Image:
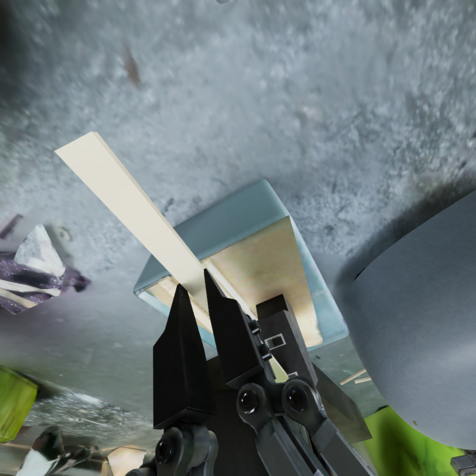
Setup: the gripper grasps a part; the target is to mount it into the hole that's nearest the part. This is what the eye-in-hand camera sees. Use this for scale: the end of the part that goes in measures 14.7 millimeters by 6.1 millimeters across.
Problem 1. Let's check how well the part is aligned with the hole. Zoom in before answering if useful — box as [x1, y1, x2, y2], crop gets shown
[230, 350, 330, 450]
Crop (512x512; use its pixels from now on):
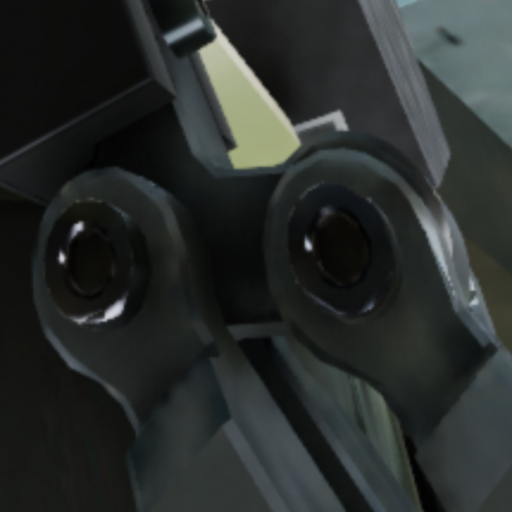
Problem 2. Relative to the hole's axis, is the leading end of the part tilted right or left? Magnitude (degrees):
right, 3°
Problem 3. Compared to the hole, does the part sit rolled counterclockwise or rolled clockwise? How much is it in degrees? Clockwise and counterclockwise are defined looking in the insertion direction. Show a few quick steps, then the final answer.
Across its leading end, its midline runs from (232, 171) to (297, 134)
Matched to the hole, that would run from (229, 164) to (299, 141)
So it's rolled about 10° counterclockwise
=> counterclockwise, 10°
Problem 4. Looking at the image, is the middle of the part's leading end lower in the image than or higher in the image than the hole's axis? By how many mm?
higher, 1.5 mm
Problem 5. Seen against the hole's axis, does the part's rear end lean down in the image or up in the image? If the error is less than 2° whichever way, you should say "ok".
up
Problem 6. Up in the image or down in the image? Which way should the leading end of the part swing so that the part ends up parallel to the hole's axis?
up
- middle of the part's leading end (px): (264, 153)
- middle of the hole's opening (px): (303, 160)
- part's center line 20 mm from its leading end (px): (232, 115)
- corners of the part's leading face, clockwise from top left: (225, 155), (289, 118), (304, 151), (238, 188)
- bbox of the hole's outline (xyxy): [253, 119, 355, 201]
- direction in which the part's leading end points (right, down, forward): [0.42, 0.74, 0.53]
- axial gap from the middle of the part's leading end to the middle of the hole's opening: 4.8 mm
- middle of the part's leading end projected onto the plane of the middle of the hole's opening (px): (269, 148)
